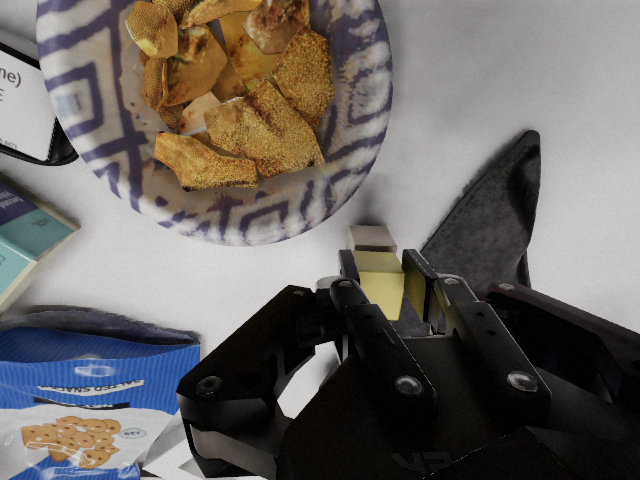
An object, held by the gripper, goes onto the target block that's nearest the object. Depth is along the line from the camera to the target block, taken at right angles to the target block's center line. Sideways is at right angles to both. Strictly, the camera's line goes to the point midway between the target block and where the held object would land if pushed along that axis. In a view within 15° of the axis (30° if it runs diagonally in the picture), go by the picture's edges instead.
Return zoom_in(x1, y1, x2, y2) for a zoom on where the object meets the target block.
zoom_in(300, 200, 430, 330)
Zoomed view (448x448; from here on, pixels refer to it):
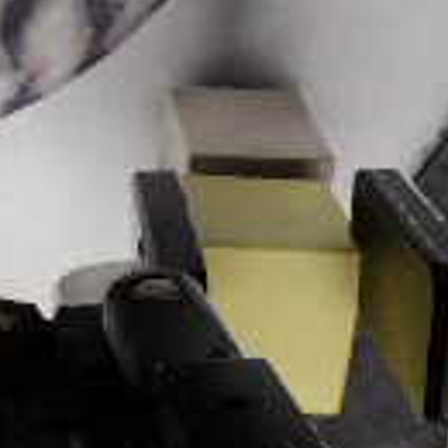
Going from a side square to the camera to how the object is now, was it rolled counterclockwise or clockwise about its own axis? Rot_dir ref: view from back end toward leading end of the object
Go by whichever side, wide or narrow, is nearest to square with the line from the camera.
clockwise
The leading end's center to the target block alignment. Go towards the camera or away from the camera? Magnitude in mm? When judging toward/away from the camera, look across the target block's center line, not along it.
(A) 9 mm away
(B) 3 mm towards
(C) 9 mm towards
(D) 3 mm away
B
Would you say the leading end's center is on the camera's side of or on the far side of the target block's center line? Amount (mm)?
far side, 3 mm
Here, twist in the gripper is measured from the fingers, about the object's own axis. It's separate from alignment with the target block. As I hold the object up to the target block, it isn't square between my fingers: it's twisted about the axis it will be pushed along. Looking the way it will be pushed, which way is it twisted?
Clockwise
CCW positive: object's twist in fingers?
-5.8°
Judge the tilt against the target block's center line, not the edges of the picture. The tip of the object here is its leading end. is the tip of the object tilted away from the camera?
yes
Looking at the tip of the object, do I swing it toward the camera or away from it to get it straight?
Toward
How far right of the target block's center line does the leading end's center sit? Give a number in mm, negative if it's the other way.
-6
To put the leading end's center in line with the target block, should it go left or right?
right
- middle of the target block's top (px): [254, 210]
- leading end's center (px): [235, 252]
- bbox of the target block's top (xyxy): [172, 153, 338, 262]
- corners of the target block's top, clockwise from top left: [188, 153], [338, 159], [316, 262], [172, 259]
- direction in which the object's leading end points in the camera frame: [-0.03, -0.34, 0.94]
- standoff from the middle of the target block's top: 5 mm
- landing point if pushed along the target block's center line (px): [228, 235]
